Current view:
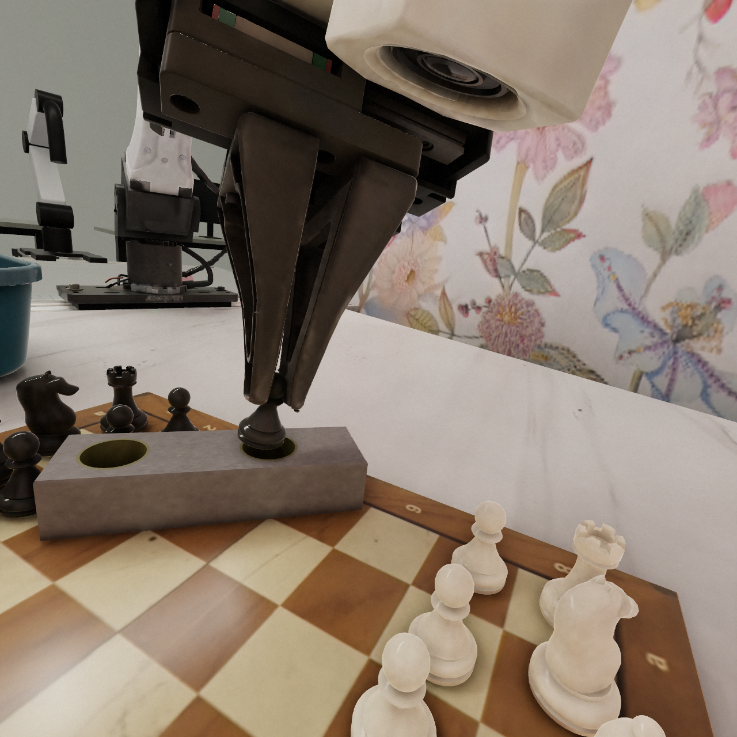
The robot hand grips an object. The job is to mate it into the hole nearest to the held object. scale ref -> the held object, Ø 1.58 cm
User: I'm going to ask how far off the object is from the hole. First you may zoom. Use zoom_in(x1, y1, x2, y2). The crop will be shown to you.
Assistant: zoom_in(170, 350, 330, 510)
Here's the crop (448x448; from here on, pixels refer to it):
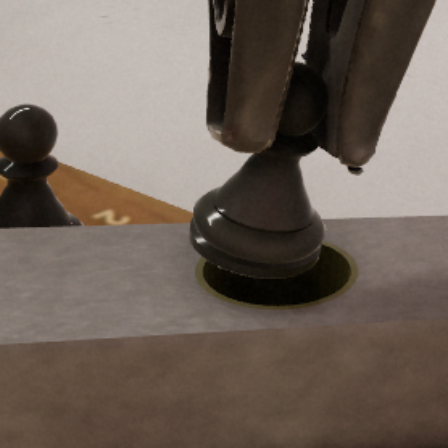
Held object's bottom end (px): [254, 245]
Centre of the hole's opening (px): [277, 269]
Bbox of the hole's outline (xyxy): [203, 237, 350, 305]
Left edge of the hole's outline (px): [202, 269]
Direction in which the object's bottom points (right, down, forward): [-0.29, 0.92, 0.27]
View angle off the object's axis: 62 degrees
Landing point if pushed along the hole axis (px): [253, 267]
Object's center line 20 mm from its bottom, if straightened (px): [261, 90]
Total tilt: 10 degrees
